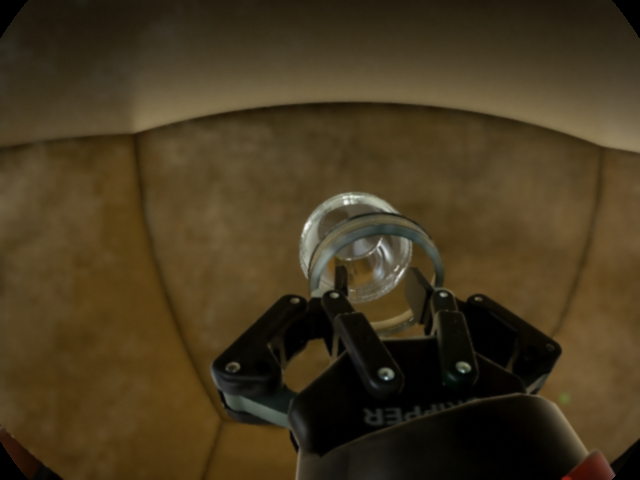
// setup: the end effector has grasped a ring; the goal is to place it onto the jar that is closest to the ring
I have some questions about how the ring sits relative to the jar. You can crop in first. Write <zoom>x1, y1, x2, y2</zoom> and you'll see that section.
<zoom>280, 100, 540, 360</zoom>
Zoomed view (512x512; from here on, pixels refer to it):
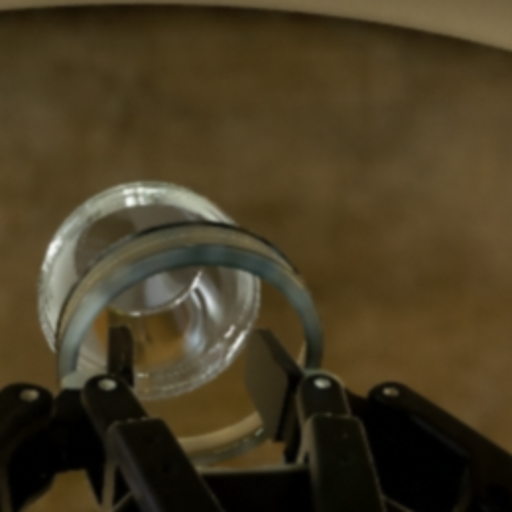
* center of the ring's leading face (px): [187, 344]
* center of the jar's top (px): [152, 306]
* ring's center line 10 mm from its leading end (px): [191, 361]
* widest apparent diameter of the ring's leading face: 258 px
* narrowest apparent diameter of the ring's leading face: 217 px
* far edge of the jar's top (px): [177, 396]
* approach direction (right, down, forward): [0.04, -0.35, 0.94]
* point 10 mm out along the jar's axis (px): [155, 318]
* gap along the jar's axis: 21.4 mm
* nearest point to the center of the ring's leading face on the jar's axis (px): [158, 332]
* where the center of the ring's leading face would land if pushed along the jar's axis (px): [178, 317]
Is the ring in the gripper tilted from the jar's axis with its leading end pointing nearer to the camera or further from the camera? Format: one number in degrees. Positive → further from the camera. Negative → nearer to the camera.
-4.3
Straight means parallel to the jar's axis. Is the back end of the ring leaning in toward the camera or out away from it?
away
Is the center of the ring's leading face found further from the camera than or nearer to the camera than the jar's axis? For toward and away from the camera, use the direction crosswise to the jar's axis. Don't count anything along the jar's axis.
further
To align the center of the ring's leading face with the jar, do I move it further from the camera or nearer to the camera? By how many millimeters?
nearer, 7.2 mm
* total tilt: 4.5 deg
